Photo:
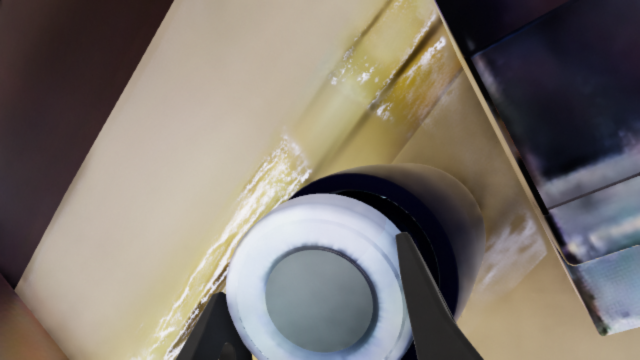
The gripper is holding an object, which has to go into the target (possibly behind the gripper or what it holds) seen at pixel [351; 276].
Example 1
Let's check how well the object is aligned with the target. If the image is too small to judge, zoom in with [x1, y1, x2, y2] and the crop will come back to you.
[160, 60, 460, 360]
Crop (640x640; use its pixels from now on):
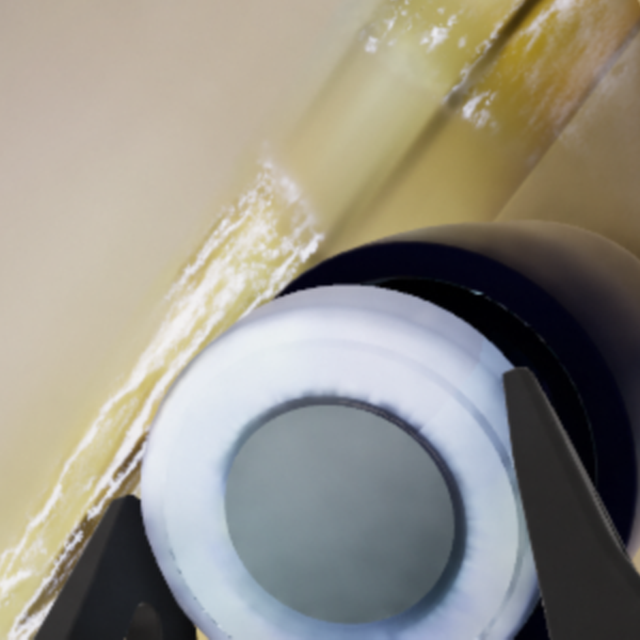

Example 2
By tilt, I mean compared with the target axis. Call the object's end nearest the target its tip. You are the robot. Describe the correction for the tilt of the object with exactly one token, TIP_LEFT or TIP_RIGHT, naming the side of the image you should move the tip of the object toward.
TIP_RIGHT

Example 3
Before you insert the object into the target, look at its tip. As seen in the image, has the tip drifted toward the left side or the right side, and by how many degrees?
The left side, 10.8 degrees

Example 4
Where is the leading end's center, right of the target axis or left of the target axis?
Left

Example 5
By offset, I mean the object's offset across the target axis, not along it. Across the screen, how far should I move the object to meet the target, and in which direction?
3.0 mm to the right

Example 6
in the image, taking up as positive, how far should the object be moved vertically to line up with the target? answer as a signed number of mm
-1.3 mm

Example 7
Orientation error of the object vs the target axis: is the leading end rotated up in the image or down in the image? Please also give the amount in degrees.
Up, 9.2°
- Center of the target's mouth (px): (407, 460)
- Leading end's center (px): (355, 474)
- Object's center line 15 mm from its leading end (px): (335, 519)
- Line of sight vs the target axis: 23.4°
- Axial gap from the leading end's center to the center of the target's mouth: 15.8 mm
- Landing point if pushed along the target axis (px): (391, 451)
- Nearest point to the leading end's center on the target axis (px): (374, 484)
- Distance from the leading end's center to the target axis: 3.3 mm
